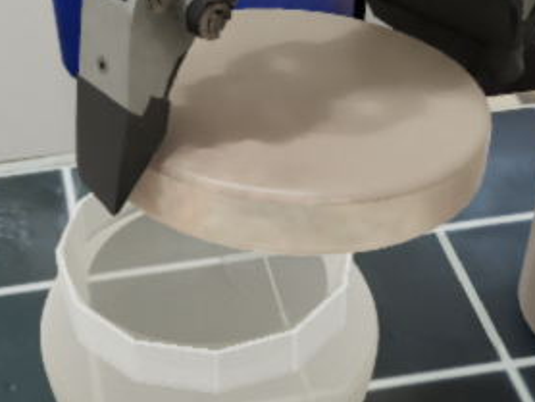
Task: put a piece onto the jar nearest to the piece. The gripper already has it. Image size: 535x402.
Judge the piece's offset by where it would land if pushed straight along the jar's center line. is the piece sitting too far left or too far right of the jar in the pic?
too far right
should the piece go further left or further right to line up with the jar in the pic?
further left
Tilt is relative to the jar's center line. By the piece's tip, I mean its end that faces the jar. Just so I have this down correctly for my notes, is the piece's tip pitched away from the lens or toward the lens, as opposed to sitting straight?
Toward
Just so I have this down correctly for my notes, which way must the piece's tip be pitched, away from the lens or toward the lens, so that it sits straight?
Away
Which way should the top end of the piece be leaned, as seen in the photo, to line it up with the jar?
Left
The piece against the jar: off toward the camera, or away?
away
